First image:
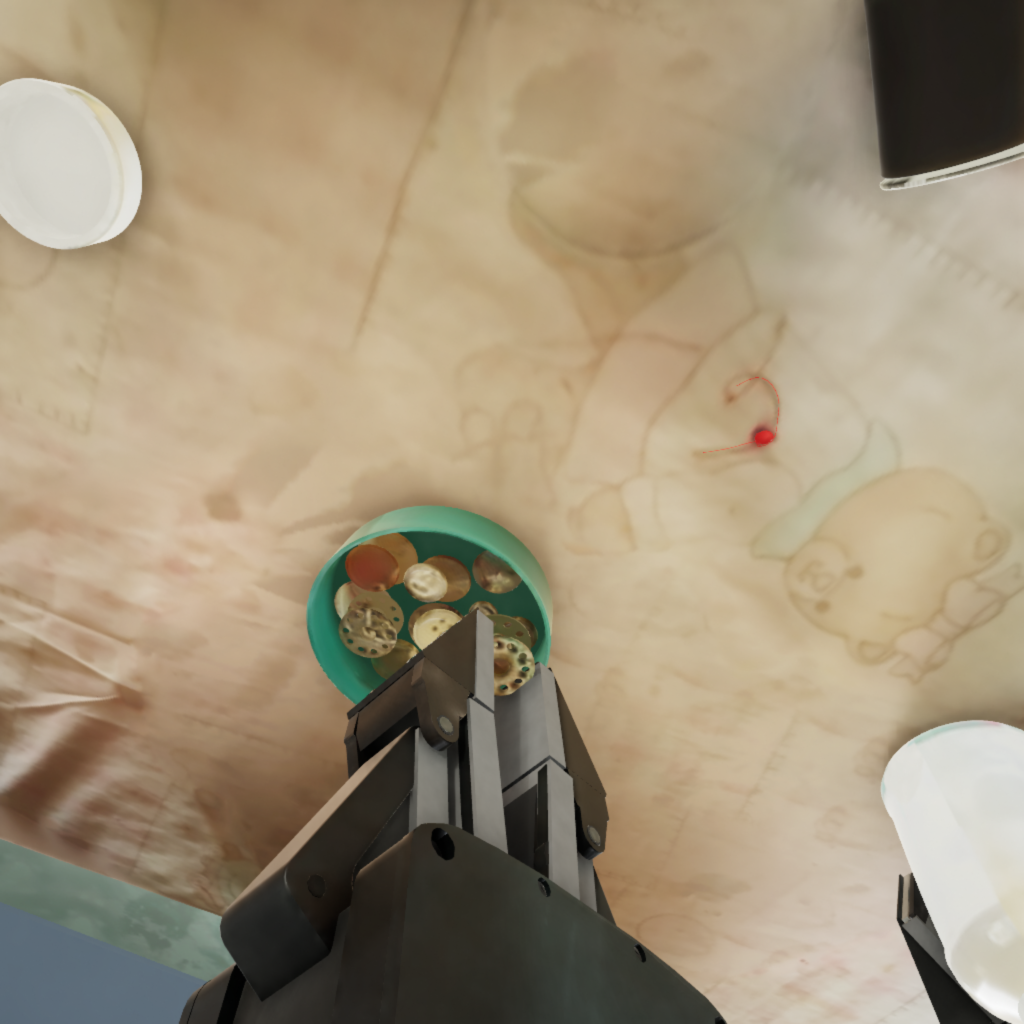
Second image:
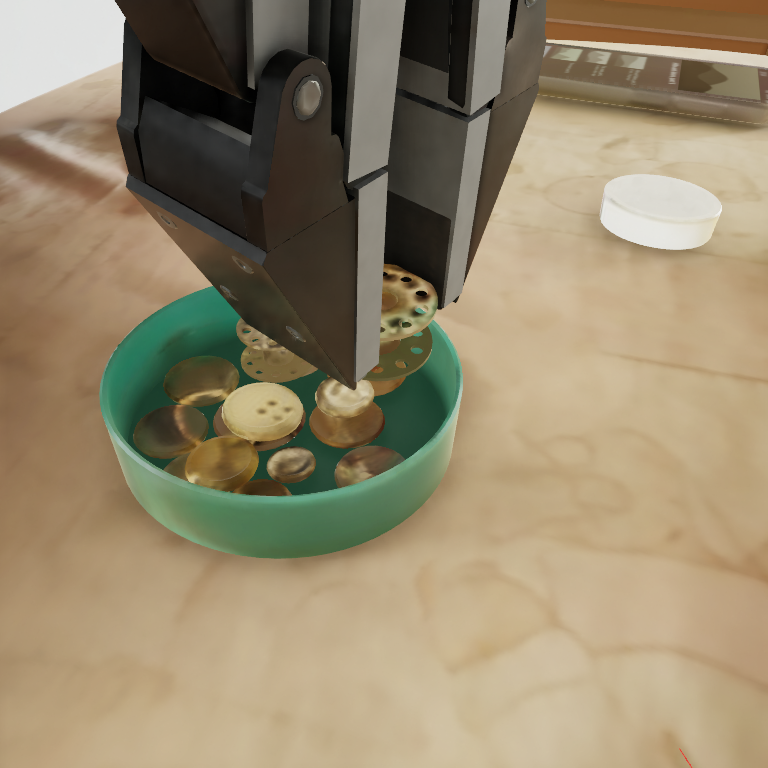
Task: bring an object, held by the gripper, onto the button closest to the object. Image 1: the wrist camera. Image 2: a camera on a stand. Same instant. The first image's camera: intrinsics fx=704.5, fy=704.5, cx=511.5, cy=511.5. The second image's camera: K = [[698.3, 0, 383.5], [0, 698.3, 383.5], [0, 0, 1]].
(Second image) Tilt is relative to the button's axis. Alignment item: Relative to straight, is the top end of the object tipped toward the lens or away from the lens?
The top end is tipped 8° toward the lens.

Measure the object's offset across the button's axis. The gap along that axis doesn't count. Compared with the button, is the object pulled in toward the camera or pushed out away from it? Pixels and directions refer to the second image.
Pulled in

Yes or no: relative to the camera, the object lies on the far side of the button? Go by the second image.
No

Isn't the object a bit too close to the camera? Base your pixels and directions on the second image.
Yes
